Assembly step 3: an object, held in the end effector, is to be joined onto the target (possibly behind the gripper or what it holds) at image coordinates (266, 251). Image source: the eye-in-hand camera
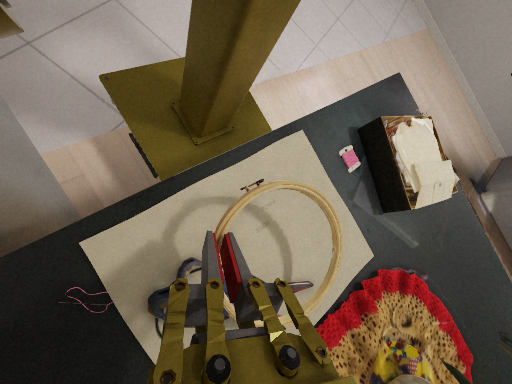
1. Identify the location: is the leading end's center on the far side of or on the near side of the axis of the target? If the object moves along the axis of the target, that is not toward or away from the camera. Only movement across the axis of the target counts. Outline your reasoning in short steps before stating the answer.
Leading end at [279, 250], target at [266, 251]
Gap along the axis ≈ 52.6 mm
Pushed straight on, it lands at [259, 248]
Its miss has a component of 6.7 px to the near side
Scale that way ≈ 0.7 px/mm
Offset = 6.7 / 0.7 = 9.6 mm
Final answer: near side
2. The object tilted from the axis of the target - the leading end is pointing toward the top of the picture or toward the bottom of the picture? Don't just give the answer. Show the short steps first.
Leading end at [279, 250]
10 mm back along its center line: [284, 254]
If it were straight, that would be at [284, 251]
The difference has a component of 2.6 px toward the bottom of the picture
At about 1.01 px/mm, that's 2.6 / 1.01 = 2.6 mm
Its tail end leans asin(2.6 / 10) = 15° that way, so its leading end points toward the top of the picture
Final answer: up
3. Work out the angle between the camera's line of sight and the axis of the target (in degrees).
26 degrees
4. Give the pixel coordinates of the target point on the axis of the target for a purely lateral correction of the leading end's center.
[287, 253]
